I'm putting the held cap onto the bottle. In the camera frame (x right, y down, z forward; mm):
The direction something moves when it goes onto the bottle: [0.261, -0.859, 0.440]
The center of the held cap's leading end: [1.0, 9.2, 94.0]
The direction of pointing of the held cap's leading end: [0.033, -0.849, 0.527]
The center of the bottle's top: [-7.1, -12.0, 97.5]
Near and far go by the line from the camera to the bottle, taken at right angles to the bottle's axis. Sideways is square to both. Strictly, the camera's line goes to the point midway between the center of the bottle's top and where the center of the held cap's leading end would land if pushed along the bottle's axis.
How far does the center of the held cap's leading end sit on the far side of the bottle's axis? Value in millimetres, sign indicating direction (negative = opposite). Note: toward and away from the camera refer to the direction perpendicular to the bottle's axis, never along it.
4
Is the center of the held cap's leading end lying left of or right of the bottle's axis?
Right
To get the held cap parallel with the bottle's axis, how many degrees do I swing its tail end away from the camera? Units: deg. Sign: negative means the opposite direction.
7
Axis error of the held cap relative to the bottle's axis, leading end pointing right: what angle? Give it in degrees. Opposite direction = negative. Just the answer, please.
-12
